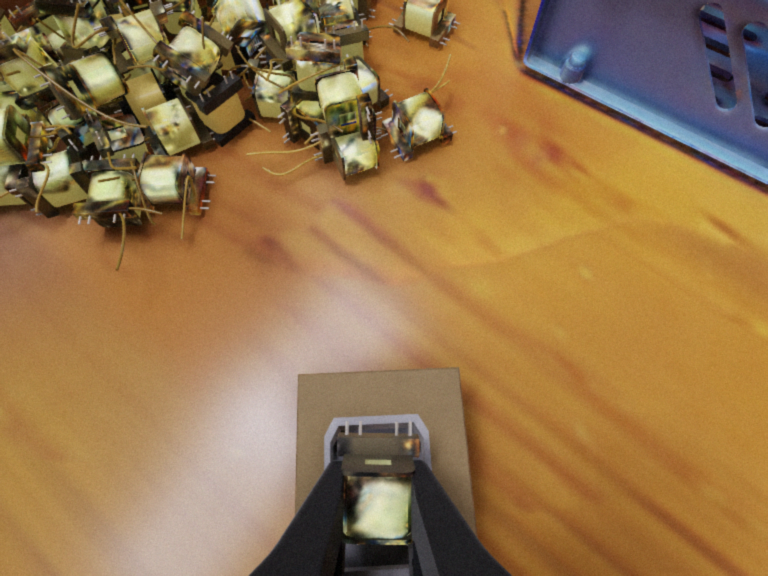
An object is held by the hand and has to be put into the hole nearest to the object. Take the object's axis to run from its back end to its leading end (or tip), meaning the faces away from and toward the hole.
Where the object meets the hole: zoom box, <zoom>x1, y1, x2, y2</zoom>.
<zoom>240, 276, 540, 576</zoom>
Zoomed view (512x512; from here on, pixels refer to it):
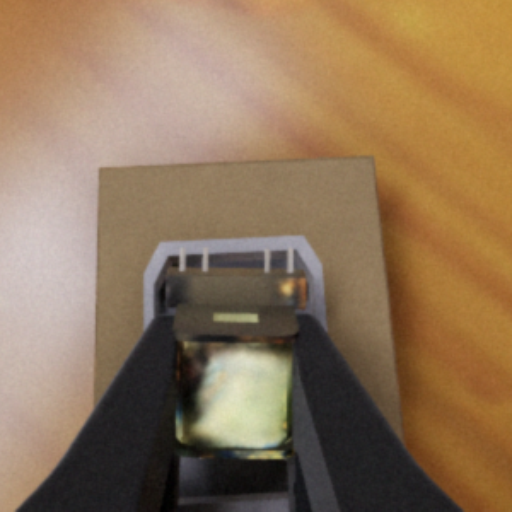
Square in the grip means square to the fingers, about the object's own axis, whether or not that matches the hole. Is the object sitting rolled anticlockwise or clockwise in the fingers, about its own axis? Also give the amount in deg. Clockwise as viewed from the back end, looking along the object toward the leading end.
1° clockwise
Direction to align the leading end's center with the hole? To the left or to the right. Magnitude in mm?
0 mm
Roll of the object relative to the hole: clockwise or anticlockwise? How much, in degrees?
4° clockwise
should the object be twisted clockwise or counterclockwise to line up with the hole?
counterclockwise
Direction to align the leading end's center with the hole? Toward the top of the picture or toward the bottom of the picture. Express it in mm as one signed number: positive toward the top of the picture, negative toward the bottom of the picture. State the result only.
-2
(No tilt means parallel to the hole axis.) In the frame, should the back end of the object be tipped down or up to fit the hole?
up
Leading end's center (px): (234, 347)
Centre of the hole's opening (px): (237, 370)
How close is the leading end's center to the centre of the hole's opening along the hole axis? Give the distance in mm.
Can't tell exactly when looking along the axis: roughly 0 to 13 mm. A side view would settle it.
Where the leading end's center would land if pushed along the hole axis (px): (235, 351)
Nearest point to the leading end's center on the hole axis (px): (237, 368)
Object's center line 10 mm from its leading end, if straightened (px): (234, 343)
